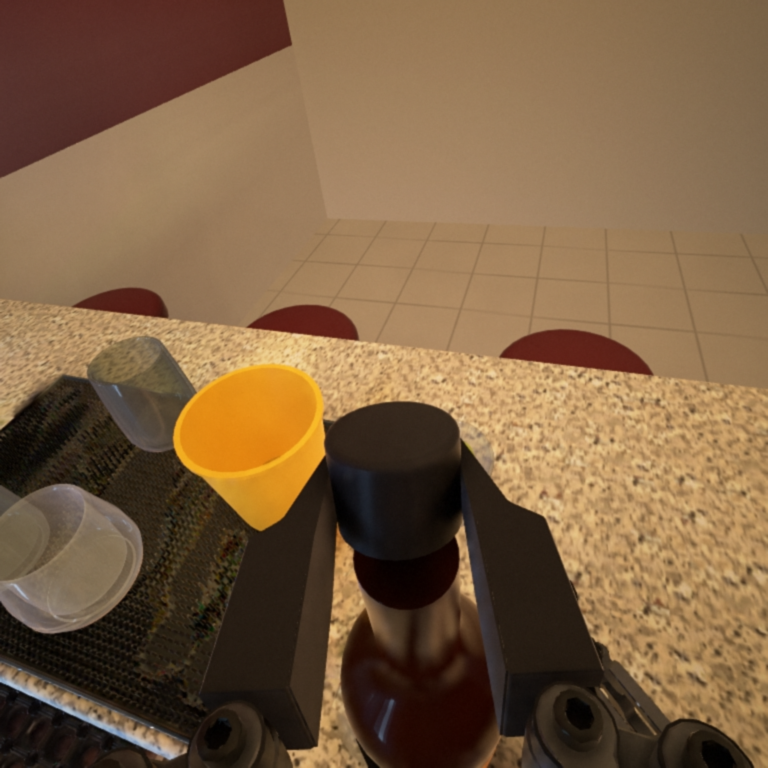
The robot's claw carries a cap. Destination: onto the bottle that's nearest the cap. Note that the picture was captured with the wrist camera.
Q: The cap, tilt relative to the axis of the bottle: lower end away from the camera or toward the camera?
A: toward
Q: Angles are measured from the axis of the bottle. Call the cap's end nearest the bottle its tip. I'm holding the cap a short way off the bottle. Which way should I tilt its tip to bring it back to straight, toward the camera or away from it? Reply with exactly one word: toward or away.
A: away
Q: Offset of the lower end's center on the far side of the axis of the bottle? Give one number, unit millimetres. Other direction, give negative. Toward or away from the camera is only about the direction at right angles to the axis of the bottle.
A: 4.1
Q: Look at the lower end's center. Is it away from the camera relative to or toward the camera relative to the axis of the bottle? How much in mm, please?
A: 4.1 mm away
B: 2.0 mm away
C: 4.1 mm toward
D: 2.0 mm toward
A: A
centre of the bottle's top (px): [405, 552]
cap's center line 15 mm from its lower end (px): [394, 462]
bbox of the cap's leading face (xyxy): [338, 477, 462, 560]
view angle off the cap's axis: 51°
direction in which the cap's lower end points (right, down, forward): [0.10, 0.92, 0.39]
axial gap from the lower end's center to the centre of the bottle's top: 12.6 mm
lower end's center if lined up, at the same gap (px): [401, 528]
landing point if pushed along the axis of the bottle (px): [403, 537]
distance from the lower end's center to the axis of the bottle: 4.1 mm
